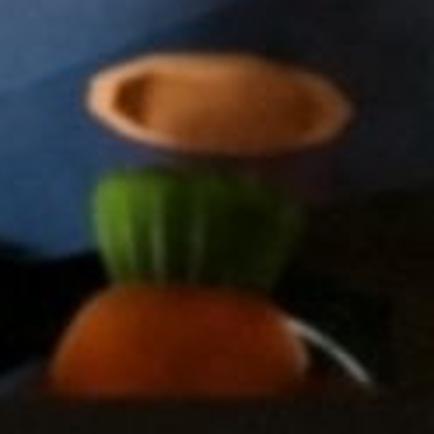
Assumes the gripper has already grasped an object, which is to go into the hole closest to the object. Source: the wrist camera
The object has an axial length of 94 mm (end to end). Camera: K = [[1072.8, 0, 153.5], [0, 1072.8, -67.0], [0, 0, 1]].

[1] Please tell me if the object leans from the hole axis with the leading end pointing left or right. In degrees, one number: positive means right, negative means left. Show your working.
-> Leading end at (199, 168)
30 mm back along its center line: (183, 382)
If it were straight, that would be at (186, 380)
The difference has a component of 2.8 px left
At about 7.24 px/mm, that's 2.8 / 7.24 = 0.4 mm
Its rear end leans asin(0.4 / 30) = 1° that way, so its leading end points right
Answer: 1
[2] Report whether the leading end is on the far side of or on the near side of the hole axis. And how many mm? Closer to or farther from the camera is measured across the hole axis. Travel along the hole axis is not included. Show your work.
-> Leading end at (199, 168), hole at (217, 109)
Gap along the axis ≈ 10.3 mm
Pushed straight in, it lands at (203, 104)
Its miss has a component of 3.4 px to the near side
Scale that way ≈ 2.4 px/mm
Offset = 3.4 / 2.4 = 1.4 mm
Answer: near side, 1.4 mm
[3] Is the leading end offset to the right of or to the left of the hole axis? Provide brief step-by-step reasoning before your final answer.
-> Leading end at (199, 168), hole at (217, 109)
Gap along the axis ≈ 10.3 mm
Pushed straight in, it lands at (203, 104)
Its miss has a component of 14.3 px left
Scale that way ≈ 6.39 px/mm
Offset = 14.3 / 6.39 = 2.2 mm
Answer: left
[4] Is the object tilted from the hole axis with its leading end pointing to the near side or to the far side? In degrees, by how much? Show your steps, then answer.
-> If it were straight, the object would be seen about 71° from end-on
It's seen about 77° from end-on
Its rear end leans 77 - 71 = 6° to the far side, so its leading end points to the near side
Answer: near side, 6°
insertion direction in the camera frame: [0.08, -0.86, 0.51]
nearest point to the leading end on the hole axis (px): (213, 172)
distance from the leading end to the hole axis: 2.6 mm
